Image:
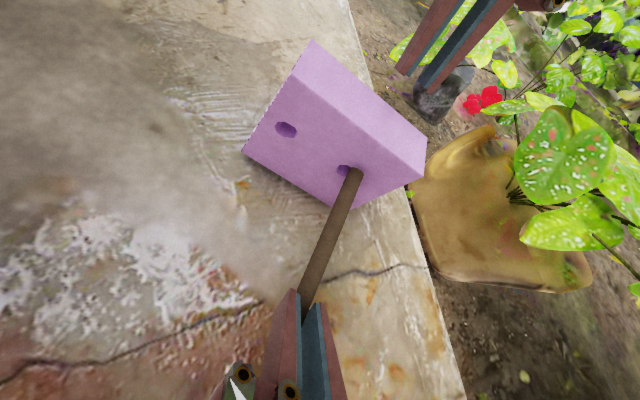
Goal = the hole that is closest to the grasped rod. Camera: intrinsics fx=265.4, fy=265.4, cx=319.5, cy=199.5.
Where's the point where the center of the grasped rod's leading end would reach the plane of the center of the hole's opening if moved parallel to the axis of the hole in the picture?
[357, 170]

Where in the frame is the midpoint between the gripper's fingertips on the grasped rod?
[299, 311]

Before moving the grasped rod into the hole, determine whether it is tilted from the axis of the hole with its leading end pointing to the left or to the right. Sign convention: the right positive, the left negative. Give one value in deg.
6

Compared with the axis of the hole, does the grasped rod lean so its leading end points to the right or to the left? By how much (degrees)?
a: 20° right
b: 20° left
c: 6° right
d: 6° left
c

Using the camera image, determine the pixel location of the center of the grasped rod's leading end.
[356, 171]

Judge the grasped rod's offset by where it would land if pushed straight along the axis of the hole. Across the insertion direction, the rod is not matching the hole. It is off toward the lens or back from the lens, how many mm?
Toward the lens, 5.1 mm.

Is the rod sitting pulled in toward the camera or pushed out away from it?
Pulled in toward the camera, 5.1 mm.

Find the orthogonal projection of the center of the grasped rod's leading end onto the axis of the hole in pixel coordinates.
[346, 172]

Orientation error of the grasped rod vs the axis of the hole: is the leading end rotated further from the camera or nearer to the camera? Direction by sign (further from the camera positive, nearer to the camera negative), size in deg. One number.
-8

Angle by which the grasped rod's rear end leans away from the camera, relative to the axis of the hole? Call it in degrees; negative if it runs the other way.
8

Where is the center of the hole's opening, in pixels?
[346, 171]

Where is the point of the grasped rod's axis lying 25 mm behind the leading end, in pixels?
[345, 198]

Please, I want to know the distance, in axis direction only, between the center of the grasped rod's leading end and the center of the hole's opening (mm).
1.3
